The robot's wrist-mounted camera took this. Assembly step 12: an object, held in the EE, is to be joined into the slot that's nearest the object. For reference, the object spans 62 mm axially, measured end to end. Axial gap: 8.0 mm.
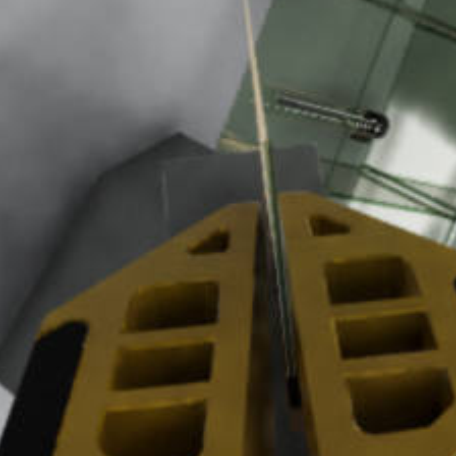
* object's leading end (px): (279, 283)
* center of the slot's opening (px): (284, 298)
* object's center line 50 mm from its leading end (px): (259, 88)
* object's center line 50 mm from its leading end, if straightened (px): (264, 145)
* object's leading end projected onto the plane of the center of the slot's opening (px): (281, 299)
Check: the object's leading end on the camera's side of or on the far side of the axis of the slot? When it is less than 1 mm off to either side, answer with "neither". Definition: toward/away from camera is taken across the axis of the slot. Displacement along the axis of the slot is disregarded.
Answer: neither
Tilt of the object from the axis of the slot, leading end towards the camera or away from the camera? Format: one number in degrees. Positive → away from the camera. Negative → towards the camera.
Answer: -11
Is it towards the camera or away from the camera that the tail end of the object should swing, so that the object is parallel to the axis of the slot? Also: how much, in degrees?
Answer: towards, 11°
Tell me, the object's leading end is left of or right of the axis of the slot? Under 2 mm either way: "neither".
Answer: neither
